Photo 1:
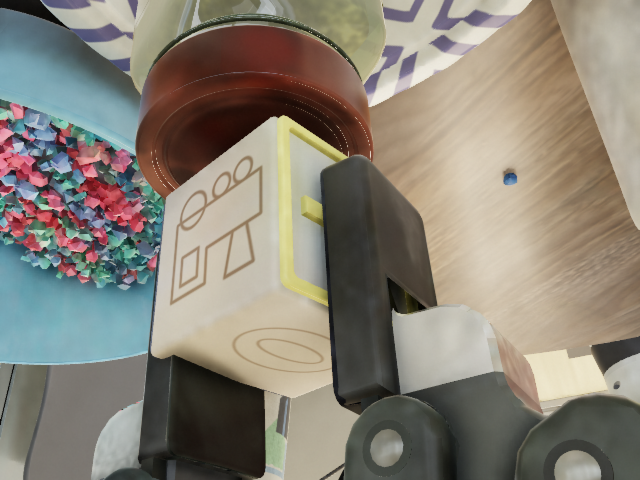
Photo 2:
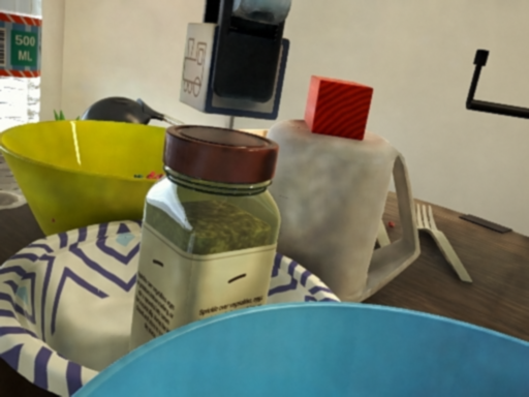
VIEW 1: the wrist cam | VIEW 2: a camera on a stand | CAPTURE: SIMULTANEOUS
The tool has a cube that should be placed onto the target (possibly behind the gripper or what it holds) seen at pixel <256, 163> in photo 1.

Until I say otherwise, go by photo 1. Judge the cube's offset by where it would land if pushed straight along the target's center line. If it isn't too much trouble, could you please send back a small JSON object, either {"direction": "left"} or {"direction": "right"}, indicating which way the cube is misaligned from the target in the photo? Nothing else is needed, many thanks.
{"direction": "right"}
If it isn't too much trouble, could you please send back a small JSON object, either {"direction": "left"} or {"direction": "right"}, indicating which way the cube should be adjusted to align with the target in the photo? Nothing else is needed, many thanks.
{"direction": "left"}
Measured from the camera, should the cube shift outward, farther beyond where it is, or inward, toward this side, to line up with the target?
Outward
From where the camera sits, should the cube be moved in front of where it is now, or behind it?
behind
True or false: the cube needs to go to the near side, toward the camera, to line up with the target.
False
